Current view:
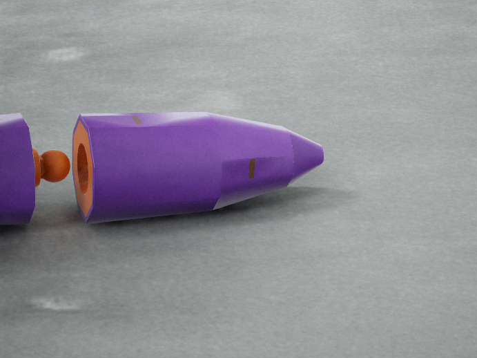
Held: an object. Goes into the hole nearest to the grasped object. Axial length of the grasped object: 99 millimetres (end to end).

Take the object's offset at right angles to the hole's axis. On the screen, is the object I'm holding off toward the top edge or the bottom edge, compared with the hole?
top

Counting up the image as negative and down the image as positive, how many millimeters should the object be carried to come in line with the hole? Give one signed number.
+1.6 mm

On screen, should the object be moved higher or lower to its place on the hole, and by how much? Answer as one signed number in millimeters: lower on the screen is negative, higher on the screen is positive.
-1.6 mm
